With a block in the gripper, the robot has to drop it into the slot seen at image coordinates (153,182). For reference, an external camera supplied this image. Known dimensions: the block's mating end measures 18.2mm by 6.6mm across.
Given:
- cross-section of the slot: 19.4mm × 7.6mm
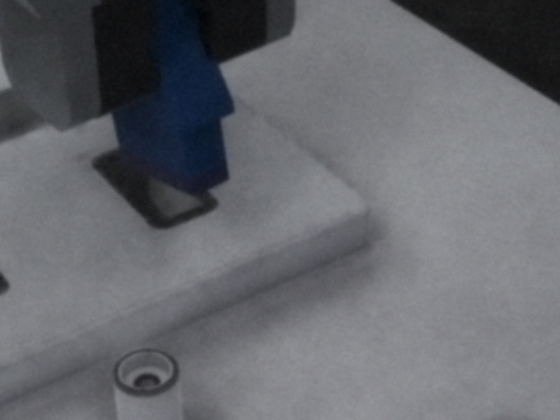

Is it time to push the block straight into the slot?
No. Swing the block's top 5 degrees right and 9 degrees to the near side, pivoting on its bottom. Twist it 7 degrees clockwise, as seen from its top. Move the block 3 mm left and 15 mm to the far side. Then slide it straight in.
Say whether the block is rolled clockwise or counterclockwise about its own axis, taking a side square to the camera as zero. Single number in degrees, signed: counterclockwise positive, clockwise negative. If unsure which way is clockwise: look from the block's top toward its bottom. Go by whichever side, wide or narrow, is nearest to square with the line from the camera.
31
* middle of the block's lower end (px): (174, 171)
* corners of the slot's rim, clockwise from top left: (104, 161), (144, 146), (205, 203), (163, 220)
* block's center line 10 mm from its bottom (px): (162, 108)
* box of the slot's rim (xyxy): [104, 146, 205, 220]
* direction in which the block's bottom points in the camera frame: [0.18, 0.85, 0.50]
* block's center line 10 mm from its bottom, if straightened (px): (170, 113)
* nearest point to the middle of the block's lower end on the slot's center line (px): (147, 118)
